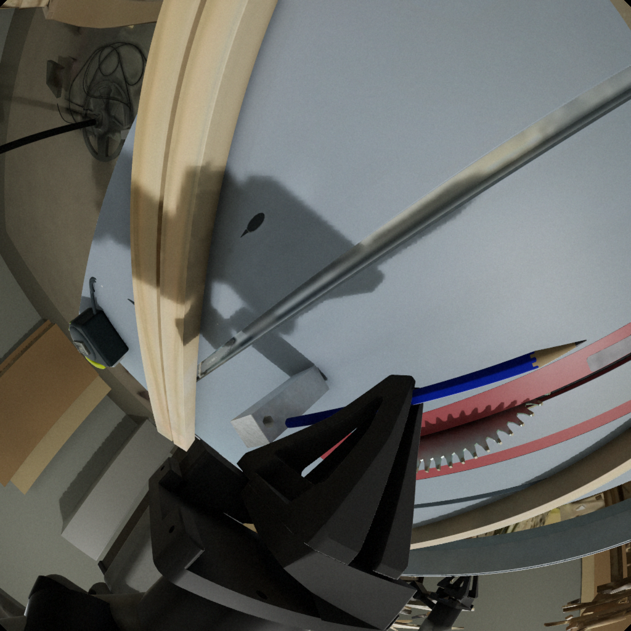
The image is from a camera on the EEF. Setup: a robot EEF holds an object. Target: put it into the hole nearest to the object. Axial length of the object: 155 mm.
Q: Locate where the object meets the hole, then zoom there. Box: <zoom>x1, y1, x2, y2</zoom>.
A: <zoom>240, 370, 340, 470</zoom>
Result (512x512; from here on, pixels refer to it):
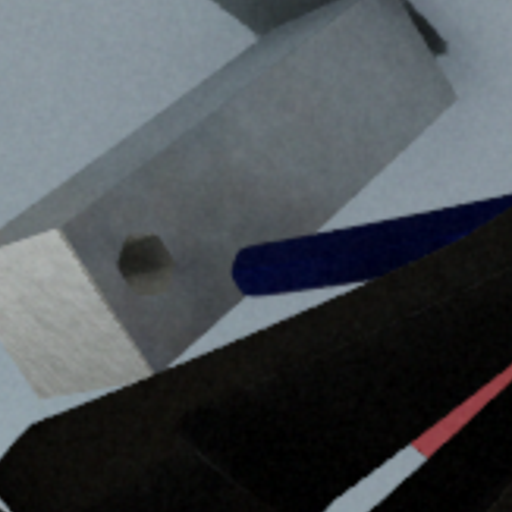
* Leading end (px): (245, 273)
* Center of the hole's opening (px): (146, 264)
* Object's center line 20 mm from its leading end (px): (362, 253)
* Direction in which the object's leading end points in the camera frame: [-0.68, 0.36, 0.64]
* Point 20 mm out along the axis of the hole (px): (253, 232)
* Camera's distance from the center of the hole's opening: 18.4 cm
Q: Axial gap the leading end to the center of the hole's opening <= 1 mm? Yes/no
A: No
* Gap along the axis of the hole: 7.1 mm
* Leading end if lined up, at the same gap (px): (182, 253)
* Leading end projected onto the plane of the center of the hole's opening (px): (208, 283)
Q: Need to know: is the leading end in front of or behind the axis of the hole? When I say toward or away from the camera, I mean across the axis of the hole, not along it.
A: Behind
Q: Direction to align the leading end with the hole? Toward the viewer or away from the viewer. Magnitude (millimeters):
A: 8.1 mm toward
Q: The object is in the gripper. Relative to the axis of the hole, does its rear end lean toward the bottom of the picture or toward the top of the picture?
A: Down
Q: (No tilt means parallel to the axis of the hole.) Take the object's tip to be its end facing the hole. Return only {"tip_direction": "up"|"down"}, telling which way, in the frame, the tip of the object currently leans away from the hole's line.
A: {"tip_direction": "up"}
